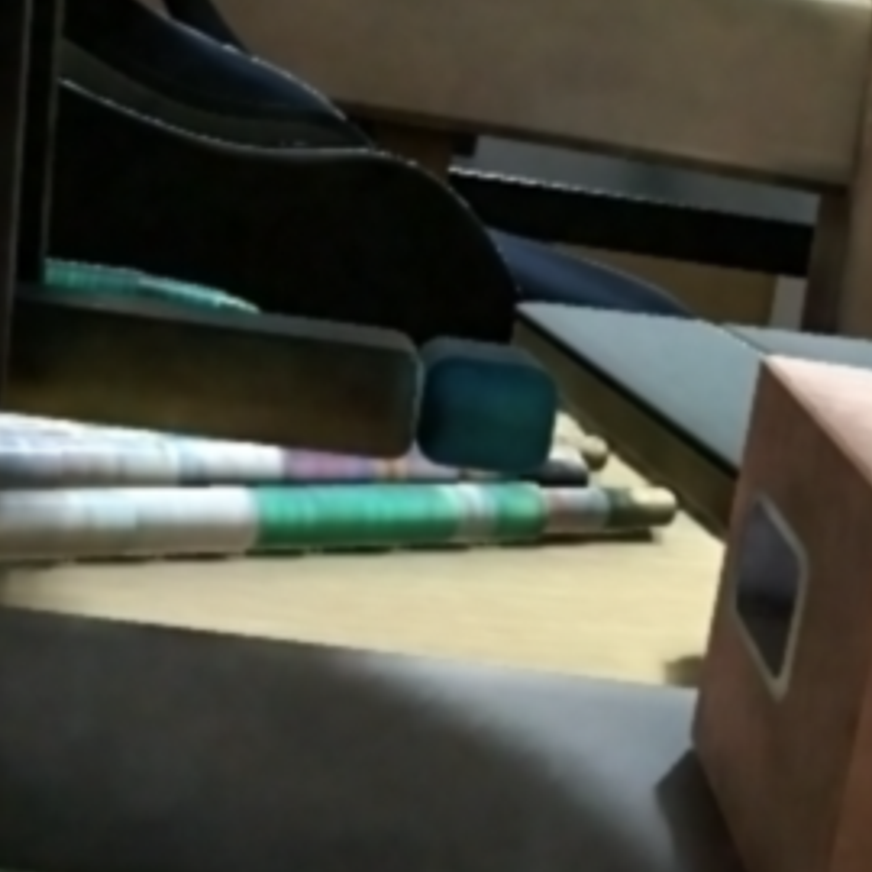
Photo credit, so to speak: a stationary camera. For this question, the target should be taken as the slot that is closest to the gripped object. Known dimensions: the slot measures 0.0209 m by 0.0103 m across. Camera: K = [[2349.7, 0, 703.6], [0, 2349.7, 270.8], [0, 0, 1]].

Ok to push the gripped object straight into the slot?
Not yet. Roll the gripped object 5.8 deg clockwise, as seen from its tail end. Move the gripped object 11.9 mm down in the image and 1.5 mm towards the camera. Then guide it straight in.
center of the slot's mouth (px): [766, 586]
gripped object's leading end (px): [545, 412]
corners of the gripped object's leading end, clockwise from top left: [541, 349], [566, 375], [550, 481], [527, 445]
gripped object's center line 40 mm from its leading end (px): [56, 349]
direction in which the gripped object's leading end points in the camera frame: [0.97, 0.14, 0.18]
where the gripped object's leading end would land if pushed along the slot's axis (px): [780, 445]
